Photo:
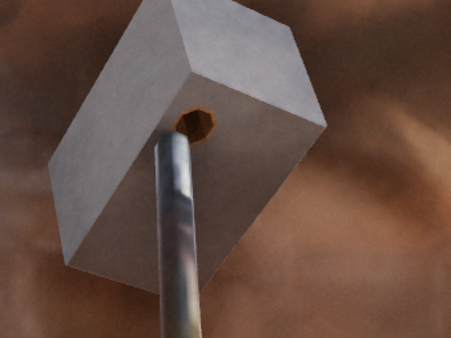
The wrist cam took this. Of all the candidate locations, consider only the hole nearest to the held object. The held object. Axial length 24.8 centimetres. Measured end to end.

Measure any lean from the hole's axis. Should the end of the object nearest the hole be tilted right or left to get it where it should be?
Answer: left

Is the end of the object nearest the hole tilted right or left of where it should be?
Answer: right

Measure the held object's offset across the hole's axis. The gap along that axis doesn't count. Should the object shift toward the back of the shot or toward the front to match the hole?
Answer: Toward the front

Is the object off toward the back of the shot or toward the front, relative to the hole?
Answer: Toward the back

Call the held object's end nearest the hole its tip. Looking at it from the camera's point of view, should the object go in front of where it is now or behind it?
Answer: front

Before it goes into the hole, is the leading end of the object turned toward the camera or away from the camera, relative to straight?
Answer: away

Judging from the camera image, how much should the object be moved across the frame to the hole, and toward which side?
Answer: 6 mm toward the right
